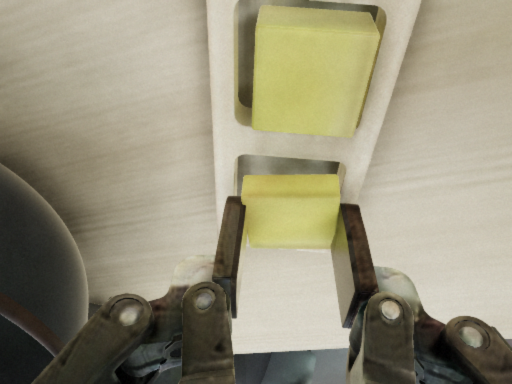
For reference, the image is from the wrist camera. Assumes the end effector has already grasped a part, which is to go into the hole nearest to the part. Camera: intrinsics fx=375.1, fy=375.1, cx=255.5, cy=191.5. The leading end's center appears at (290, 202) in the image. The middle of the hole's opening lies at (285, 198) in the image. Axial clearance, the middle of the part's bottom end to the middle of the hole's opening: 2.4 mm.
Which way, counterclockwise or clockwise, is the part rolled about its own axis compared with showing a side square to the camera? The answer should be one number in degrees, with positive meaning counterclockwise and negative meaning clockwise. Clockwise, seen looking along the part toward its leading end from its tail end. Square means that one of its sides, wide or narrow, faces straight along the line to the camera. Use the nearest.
1.1
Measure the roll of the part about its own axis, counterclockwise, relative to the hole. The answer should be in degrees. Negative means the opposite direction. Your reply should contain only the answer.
6.8
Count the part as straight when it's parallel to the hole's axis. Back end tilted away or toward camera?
away
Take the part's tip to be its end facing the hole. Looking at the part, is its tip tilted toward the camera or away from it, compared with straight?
toward
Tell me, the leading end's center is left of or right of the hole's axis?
right
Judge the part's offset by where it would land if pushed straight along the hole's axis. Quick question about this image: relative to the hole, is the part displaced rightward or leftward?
It's displaced rightward.
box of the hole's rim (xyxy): [233, 153, 348, 236]
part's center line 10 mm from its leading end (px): (290, 224)
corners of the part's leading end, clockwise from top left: (243, 173), (338, 172), (332, 227), (251, 226)
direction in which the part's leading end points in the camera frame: [0.07, -0.76, 0.64]
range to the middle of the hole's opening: 14.4 cm
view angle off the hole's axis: 44.1 deg
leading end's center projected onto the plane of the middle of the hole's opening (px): (290, 197)
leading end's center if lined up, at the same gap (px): (285, 203)
